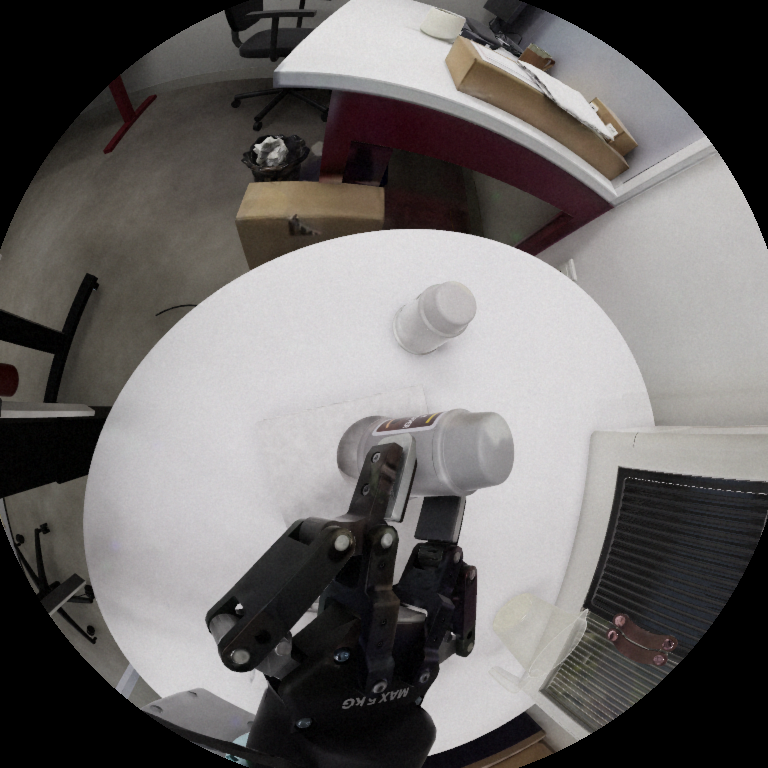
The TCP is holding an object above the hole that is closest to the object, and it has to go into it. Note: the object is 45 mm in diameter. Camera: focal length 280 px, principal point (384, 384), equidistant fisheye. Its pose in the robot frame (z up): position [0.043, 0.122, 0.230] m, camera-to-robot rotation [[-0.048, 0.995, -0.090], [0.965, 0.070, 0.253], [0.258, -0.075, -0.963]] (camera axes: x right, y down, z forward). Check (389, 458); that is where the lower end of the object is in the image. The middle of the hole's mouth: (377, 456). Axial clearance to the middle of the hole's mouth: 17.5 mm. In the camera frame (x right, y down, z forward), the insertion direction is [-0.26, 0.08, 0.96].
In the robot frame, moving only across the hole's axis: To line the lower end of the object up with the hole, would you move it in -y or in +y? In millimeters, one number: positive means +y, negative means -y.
-2.4
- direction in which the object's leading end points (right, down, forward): [-0.63, 0.22, 0.74]
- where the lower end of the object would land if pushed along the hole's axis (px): (381, 453)

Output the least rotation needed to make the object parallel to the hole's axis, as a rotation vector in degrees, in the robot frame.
[24, 11, 0]

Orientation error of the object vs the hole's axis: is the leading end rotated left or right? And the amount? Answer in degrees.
left, 24 degrees

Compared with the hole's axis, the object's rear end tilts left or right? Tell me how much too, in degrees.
right, 24 degrees

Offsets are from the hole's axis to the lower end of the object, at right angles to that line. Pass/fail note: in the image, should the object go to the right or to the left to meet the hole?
To the left

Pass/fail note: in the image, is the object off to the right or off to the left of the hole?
Off to the right

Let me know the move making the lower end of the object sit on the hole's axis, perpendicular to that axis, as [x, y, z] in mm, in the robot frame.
[2.0, -2.4, 0.0]
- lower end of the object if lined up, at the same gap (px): (384, 461)

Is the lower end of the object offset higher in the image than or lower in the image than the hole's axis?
higher

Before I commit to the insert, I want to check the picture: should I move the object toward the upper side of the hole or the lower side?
Move it toward the lower side in the picture.

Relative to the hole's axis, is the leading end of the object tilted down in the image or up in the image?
down
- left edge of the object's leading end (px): (355, 459)
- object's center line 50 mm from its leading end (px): (464, 454)

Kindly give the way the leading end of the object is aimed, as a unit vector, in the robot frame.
[0.18, -0.41, -0.90]
